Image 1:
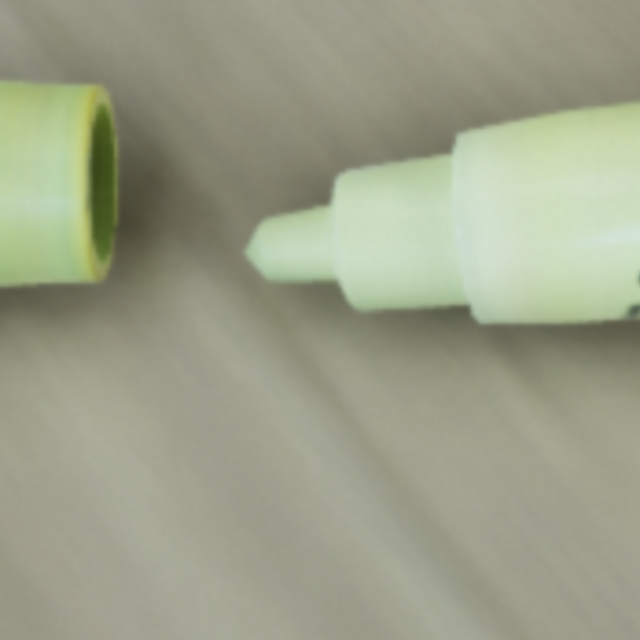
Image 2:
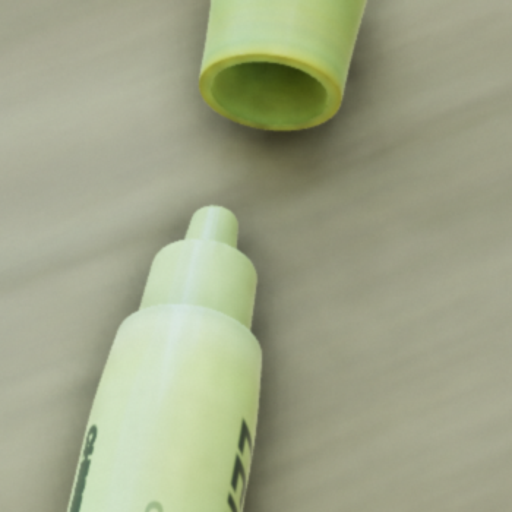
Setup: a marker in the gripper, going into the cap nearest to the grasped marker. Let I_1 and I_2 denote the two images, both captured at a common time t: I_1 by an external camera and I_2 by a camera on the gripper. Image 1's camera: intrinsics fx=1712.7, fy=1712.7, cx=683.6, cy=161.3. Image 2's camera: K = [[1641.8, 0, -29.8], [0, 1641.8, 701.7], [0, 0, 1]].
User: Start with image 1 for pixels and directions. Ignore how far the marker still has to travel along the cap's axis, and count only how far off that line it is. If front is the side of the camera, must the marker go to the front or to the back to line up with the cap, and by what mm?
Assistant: To the front, 4 mm.

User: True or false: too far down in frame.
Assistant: True

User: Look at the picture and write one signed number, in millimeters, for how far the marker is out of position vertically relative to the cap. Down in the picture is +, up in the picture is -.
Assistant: +6 mm

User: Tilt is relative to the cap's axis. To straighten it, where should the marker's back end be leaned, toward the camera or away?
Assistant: It should be leaned away from the camera.

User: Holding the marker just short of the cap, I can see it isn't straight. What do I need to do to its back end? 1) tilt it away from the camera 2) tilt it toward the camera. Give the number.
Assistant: 1

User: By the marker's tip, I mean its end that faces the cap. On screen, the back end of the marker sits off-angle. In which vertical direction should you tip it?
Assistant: Down

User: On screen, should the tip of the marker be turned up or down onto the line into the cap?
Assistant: up
